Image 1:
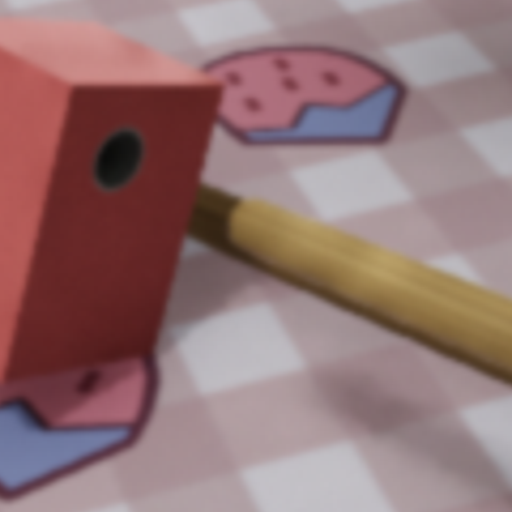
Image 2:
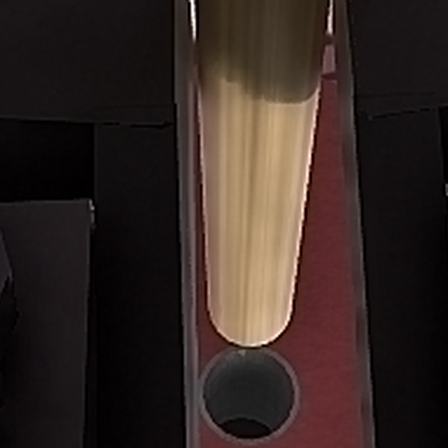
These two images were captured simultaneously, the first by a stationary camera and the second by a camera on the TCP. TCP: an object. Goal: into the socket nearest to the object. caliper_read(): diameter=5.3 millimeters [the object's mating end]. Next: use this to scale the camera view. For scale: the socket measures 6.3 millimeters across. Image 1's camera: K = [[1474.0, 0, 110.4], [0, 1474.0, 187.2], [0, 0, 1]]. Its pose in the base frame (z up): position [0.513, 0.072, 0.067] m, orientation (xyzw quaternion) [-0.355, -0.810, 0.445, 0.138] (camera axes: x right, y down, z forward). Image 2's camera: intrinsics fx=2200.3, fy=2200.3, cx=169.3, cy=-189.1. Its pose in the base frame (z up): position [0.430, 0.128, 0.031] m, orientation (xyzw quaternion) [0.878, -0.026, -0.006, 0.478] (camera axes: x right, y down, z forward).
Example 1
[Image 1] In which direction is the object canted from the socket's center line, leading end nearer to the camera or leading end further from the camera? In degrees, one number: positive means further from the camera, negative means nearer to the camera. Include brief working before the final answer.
Leading end at (241, 219)
20 mm back along its center line: (408, 290)
If it were straight, that would be at (405, 308)
The difference has a component of 5.3 px nearer to the camera
At about 5.6 px/mm, that's 5.3 / 5.6 = 0.9 mm
Its rear end leans asin(0.9 / 20) = 3° that way, so its leading end points further from the camera
Answer: +3
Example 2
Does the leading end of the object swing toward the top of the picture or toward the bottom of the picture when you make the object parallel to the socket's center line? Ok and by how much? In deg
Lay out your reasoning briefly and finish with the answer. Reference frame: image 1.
Leading end at (241, 219)
20 mm back along its center line: (408, 290)
If it were straight, that would be at (405, 308)
The difference has a component of 17.4 px toward the top of the picture
At about 11.48 px/mm, that's 17.4 / 11.48 = 1.5 mm
Its rear end leans asin(1.5 / 20) = 4° that way, so its leading end points toward the bottom of the picture
Answer: 4° up
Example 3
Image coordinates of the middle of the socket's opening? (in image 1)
(118, 159)
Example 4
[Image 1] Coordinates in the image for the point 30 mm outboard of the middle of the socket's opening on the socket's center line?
(339, 279)
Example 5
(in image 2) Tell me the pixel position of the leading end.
(249, 311)
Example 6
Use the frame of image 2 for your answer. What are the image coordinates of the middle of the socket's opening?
(248, 394)
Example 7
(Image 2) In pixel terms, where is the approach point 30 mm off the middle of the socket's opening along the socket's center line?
(263, 229)
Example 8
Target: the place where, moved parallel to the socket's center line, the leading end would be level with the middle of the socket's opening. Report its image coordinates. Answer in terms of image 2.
(242, 398)
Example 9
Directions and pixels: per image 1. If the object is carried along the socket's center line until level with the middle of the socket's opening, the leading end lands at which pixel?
(121, 155)
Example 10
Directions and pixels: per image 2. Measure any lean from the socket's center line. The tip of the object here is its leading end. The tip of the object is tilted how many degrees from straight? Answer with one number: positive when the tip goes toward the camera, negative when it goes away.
-5°
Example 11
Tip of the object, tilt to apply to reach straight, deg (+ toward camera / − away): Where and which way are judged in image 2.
5°
